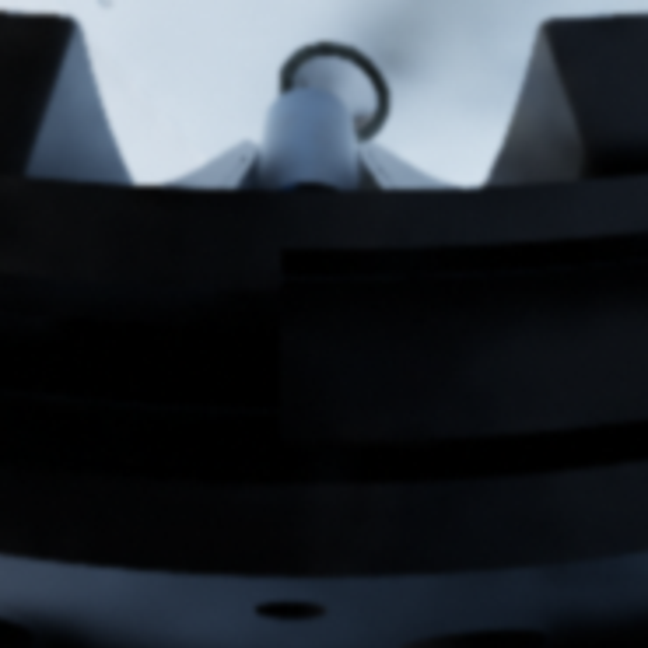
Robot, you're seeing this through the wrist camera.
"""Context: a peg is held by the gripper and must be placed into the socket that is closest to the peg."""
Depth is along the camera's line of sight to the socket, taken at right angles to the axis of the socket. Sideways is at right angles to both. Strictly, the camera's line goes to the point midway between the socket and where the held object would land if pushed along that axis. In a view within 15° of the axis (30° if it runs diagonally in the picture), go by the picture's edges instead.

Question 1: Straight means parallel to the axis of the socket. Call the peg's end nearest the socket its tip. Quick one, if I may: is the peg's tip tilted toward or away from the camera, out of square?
Away

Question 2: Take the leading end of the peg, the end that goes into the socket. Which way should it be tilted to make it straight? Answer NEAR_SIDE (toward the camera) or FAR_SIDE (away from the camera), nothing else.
NEAR_SIDE

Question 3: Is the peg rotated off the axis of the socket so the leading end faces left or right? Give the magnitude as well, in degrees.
10.4 degrees left
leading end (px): [308, 128]
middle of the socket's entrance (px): [333, 96]
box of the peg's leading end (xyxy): [263, 86, 353, 169]
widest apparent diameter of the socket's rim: 90 px
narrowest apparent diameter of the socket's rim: 74 px
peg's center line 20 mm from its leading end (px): [308, 165]
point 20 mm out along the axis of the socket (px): [295, 145]
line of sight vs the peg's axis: 17.6 degrees
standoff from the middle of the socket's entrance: 14.1 mm
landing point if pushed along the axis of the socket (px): [334, 94]
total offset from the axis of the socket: 0.4 mm
